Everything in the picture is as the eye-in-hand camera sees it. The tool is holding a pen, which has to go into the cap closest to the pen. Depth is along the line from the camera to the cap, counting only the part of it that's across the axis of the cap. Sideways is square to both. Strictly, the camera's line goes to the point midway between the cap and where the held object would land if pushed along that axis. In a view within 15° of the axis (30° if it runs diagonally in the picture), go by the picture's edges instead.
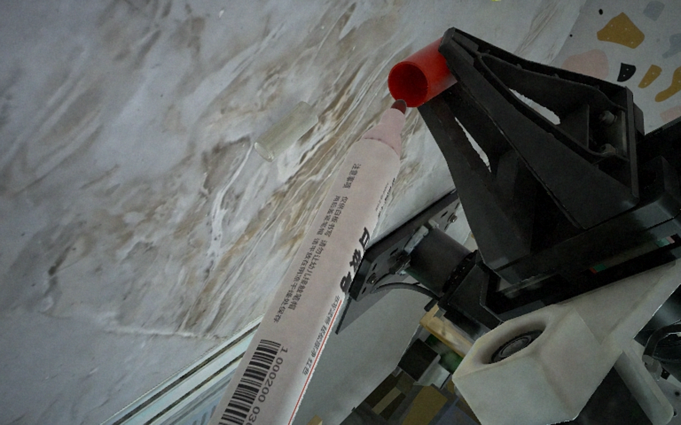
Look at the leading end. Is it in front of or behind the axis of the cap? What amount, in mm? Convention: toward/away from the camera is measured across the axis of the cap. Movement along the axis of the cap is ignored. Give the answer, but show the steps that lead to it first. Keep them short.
Leading end at x=402, y=101, cap at x=408, y=85
Gap along the axis ≈ 9.5 mm
Pushed straight in, it lands at x=415, y=92
Its miss has a component of 2.2 px toward the viewer
Scale that way ≈ 2.67 px/mm
Offset = 2.2 / 2.67 = 0.8 mm
=> in front, 0.8 mm
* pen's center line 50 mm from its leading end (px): x=346, y=219
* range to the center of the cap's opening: 19.7 cm
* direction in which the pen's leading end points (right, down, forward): [0.35, -0.74, 0.57]
